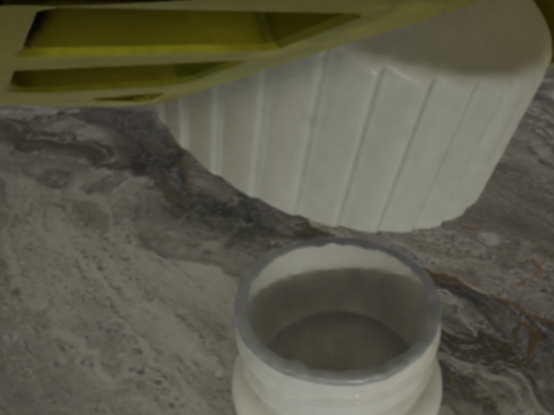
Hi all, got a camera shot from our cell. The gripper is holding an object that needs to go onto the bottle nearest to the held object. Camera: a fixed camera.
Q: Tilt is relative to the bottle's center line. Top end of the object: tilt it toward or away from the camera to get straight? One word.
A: away
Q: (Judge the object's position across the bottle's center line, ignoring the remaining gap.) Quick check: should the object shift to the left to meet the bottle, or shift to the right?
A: It should shift to the right.
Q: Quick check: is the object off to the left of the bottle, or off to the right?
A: It's off to the left.
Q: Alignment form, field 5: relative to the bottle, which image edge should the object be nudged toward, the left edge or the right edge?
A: Right edge
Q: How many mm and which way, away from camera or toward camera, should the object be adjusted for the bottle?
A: 1.7 mm toward the camera.
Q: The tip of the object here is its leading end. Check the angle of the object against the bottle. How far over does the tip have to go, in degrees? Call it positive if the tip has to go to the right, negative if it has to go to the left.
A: +13.4°
